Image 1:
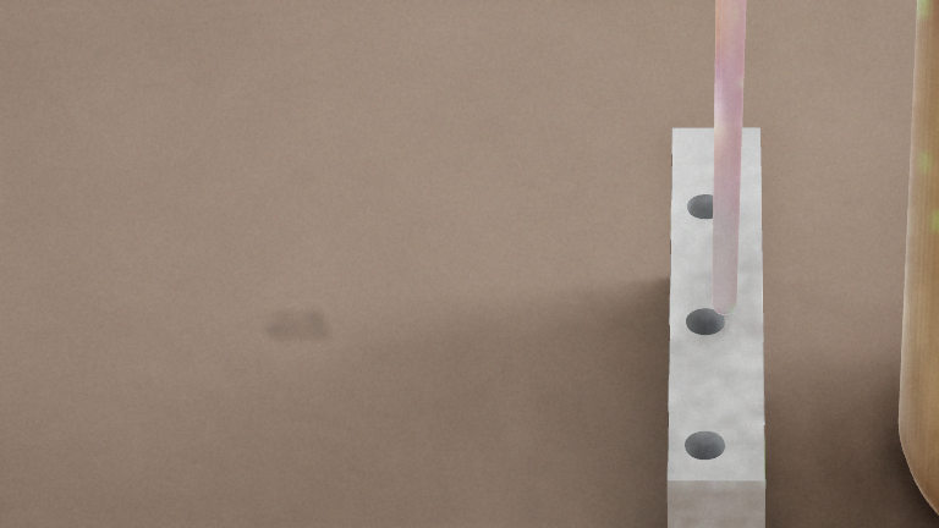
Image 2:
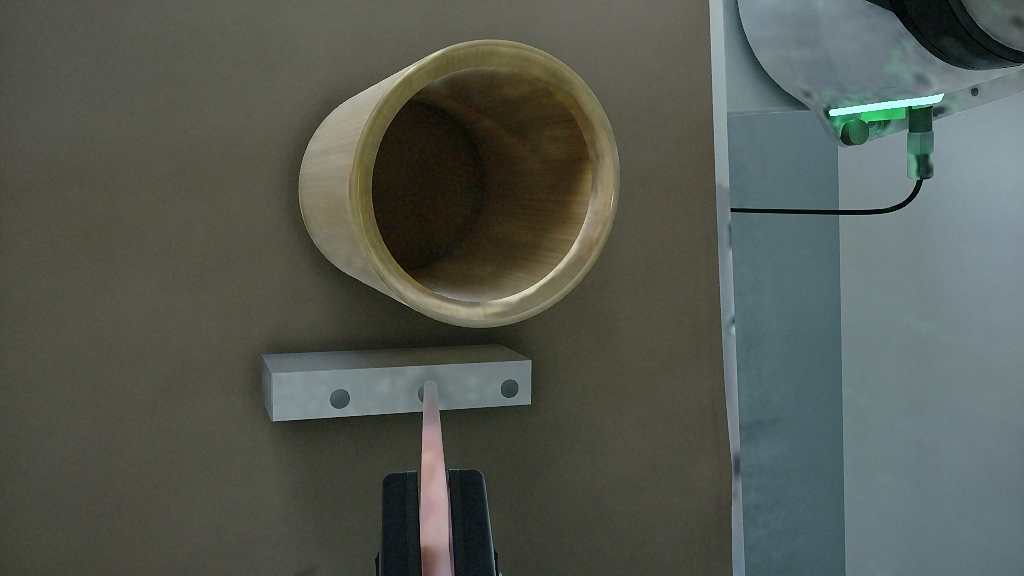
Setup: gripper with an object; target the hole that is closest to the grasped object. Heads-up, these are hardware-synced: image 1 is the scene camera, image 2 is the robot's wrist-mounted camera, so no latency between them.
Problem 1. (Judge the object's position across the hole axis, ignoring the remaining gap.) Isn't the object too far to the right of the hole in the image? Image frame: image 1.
Yes

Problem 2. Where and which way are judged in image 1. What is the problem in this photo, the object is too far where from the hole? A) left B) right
B

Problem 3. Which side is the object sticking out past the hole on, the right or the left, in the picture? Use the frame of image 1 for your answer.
right

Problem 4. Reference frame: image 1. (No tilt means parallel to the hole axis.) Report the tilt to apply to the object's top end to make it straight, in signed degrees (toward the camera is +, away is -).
+14°
